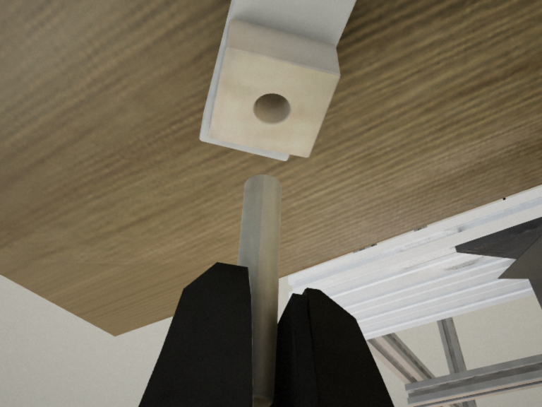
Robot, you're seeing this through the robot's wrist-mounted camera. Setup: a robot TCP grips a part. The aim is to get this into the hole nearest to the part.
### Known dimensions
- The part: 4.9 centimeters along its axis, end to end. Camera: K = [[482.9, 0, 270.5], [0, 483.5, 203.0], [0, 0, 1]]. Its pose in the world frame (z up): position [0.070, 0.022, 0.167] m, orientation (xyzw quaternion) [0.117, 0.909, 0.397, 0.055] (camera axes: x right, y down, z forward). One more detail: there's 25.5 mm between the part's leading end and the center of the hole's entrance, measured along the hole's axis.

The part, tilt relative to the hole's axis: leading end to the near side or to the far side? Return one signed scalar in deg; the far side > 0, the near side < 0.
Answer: -5.0
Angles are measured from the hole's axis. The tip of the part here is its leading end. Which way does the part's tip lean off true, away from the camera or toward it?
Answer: Toward
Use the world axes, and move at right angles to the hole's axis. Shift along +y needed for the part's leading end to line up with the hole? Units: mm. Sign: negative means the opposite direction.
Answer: -3
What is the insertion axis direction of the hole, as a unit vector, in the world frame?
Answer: [0.00, 0.00, -1.00]
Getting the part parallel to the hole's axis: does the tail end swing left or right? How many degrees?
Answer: right, 1.6 degrees
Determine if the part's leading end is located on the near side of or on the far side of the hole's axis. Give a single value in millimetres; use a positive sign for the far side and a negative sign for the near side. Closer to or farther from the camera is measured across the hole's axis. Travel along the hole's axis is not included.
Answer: 3
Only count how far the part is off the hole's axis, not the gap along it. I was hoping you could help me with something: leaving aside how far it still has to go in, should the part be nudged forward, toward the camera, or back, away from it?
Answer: forward
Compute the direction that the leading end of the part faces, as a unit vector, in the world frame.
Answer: [-0.05, -0.08, -1.00]
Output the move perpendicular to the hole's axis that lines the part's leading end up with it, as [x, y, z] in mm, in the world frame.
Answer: [-2.7, -2.8, 0.0]
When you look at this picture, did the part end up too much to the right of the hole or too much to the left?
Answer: left
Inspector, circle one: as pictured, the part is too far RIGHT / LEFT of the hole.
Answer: Left
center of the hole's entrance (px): (271, 109)
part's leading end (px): (263, 186)
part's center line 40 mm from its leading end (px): (253, 352)
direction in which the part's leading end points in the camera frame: [0.04, -0.79, 0.61]
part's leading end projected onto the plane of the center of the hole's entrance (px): (264, 119)
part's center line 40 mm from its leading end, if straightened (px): (259, 344)
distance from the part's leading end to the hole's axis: 4 mm
